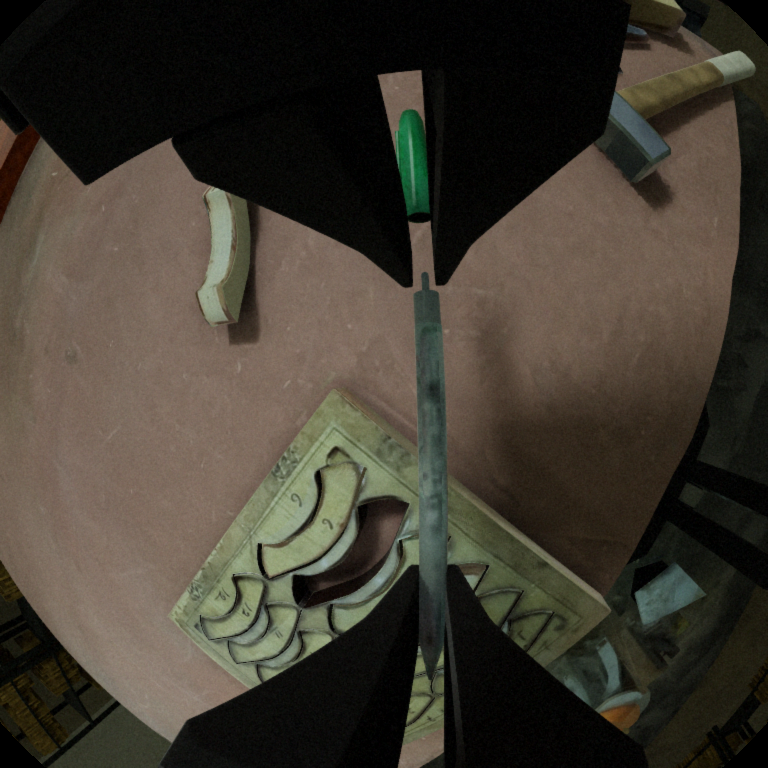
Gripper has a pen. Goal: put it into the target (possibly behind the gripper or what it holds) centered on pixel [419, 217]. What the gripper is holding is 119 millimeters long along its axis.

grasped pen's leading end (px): (424, 272)
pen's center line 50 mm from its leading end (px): (432, 453)
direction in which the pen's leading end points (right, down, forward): [-0.02, -0.99, 0.16]
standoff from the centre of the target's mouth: 21.0 mm
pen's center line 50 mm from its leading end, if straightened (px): (432, 449)
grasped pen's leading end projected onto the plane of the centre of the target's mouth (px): (419, 207)
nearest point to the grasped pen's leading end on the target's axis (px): (424, 279)

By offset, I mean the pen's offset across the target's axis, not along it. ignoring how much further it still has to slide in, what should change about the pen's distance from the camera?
make it farther

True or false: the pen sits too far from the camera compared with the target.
False

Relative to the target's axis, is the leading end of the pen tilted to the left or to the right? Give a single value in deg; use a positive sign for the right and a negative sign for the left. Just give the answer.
0

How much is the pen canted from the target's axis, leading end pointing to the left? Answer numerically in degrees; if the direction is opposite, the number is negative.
0

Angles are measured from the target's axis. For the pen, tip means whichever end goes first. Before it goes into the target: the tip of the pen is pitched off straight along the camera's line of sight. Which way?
Away from the lens

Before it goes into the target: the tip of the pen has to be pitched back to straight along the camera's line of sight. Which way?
Toward the lens
